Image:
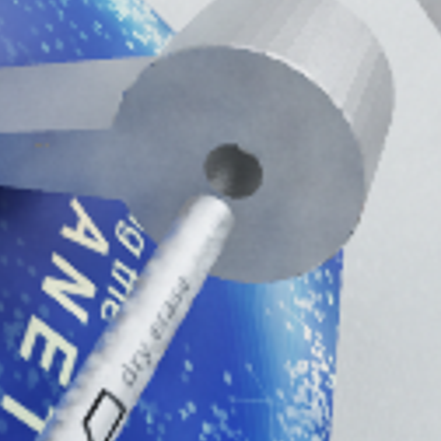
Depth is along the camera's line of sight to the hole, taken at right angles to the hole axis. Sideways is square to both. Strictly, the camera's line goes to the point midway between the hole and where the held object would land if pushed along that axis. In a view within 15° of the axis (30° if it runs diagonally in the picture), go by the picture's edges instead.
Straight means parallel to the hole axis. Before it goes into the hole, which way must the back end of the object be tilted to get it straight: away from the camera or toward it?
The back end must be tilted 8.7° toward the camera.
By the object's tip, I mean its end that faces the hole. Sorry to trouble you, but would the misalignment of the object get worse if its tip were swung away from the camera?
No
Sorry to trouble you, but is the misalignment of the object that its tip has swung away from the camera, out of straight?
No
